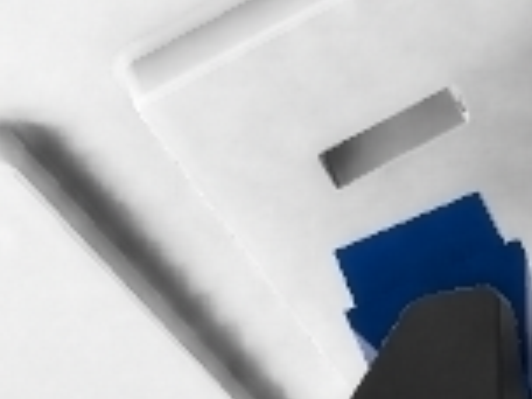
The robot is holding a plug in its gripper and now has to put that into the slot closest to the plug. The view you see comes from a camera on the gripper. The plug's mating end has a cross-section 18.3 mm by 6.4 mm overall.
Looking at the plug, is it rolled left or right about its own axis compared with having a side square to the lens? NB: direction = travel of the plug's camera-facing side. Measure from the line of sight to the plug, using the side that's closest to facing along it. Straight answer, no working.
right
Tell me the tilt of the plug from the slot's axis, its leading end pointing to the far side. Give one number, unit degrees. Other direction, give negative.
-1
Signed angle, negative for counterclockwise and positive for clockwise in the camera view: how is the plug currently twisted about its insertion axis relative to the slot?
6°
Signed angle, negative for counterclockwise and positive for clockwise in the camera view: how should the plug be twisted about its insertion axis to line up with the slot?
-6°
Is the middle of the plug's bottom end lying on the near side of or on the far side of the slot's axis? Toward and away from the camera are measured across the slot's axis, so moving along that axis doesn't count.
near side
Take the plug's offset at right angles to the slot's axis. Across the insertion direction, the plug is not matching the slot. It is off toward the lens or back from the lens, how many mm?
Toward the lens, 3.9 mm.
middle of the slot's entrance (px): (395, 138)
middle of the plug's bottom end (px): (411, 236)
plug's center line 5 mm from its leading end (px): (425, 267)
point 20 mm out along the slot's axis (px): (449, 247)
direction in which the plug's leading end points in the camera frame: [-0.32, -0.76, 0.56]
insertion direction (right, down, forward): [-0.33, -0.75, 0.58]
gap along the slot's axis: 19.1 mm
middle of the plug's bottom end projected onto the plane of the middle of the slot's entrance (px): (360, 131)
